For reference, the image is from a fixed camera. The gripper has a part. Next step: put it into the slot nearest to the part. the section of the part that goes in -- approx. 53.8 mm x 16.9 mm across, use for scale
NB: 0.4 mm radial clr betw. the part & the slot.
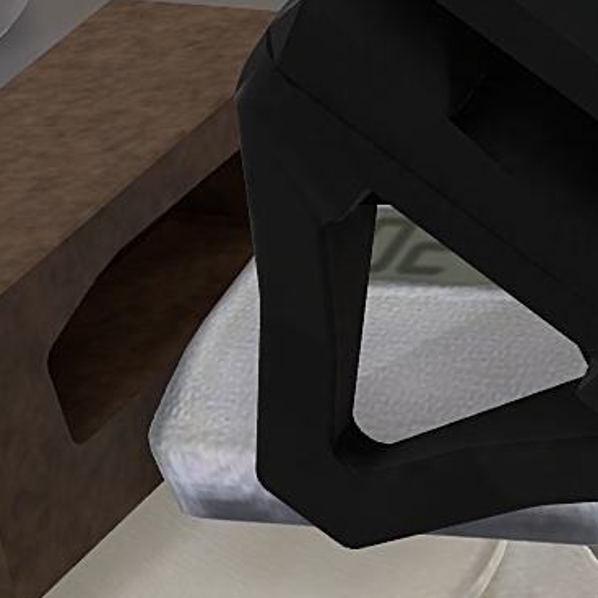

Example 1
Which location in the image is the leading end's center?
[246, 333]
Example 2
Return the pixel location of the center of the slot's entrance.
[182, 274]
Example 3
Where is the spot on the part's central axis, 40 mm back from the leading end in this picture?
[543, 348]
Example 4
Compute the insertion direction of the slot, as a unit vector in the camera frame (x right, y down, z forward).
[-0.83, -0.12, 0.54]
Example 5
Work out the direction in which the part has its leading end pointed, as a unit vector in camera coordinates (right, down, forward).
[-0.86, -0.05, 0.50]
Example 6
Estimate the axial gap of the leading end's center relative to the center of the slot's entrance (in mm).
4.8 mm
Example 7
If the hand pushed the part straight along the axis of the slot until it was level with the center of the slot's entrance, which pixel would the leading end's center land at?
[213, 329]
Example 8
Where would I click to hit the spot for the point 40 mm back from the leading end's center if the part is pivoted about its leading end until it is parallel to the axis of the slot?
[532, 370]
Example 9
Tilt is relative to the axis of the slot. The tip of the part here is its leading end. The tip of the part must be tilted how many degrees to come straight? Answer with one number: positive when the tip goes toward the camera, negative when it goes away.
-3°
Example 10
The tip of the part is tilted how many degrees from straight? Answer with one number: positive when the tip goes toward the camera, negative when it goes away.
+3°
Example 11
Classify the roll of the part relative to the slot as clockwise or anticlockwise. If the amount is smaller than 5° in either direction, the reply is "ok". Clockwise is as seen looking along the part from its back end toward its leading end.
anticlockwise
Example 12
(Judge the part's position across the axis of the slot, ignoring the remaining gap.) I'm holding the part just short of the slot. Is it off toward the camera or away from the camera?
It's off away from the camera.
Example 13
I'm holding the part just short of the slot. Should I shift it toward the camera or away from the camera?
I should shift it toward the camera.
